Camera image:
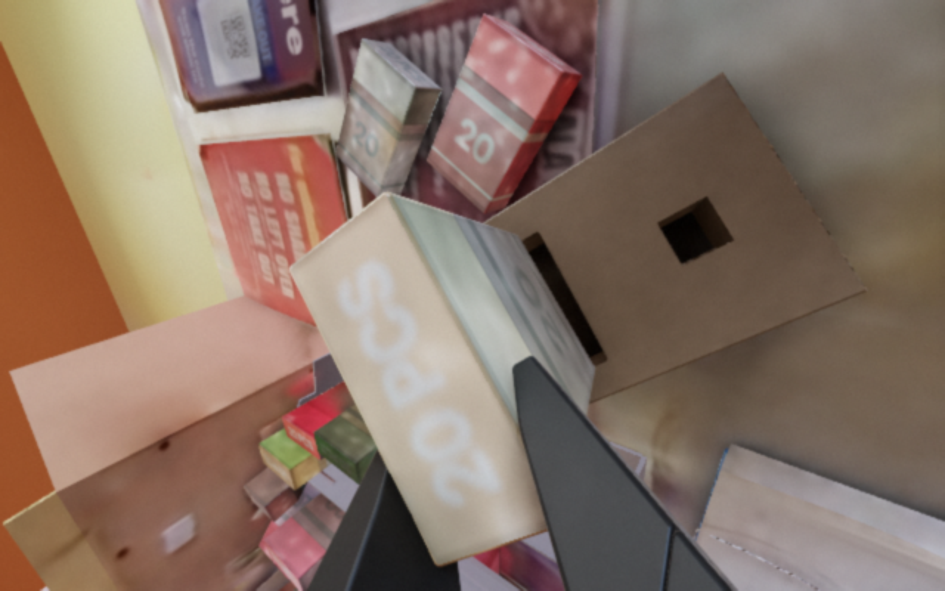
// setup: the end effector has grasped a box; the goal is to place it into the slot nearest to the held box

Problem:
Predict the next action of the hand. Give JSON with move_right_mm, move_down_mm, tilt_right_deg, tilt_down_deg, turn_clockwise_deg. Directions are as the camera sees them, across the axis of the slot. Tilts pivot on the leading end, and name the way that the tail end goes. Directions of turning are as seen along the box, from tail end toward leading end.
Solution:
{"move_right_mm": 3.4, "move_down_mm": -2.0, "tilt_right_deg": -1, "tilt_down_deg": -2, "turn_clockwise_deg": 2}
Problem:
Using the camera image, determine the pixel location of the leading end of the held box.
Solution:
(527, 316)
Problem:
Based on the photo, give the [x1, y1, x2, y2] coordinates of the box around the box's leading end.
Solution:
[465, 233, 596, 397]
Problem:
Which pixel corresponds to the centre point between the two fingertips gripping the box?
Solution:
(469, 413)
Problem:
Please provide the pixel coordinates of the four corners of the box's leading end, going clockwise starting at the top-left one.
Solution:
(465, 267), (517, 233), (596, 369), (537, 397)
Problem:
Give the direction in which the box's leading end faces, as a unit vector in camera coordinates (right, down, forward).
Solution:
[0.34, -0.07, 0.94]
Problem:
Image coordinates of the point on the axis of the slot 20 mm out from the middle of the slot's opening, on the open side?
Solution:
(533, 311)
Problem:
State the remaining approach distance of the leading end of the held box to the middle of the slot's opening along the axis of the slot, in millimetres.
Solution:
Can't tell exactly when looking along the axis: probably 7 to 23 mm. A look from the side would help.
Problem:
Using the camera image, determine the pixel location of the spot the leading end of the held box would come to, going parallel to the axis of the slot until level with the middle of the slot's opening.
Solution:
(535, 313)
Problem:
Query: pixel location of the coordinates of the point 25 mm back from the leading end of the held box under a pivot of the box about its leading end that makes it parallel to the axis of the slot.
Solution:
(509, 322)
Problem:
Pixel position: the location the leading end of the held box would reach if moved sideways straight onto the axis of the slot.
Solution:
(537, 310)
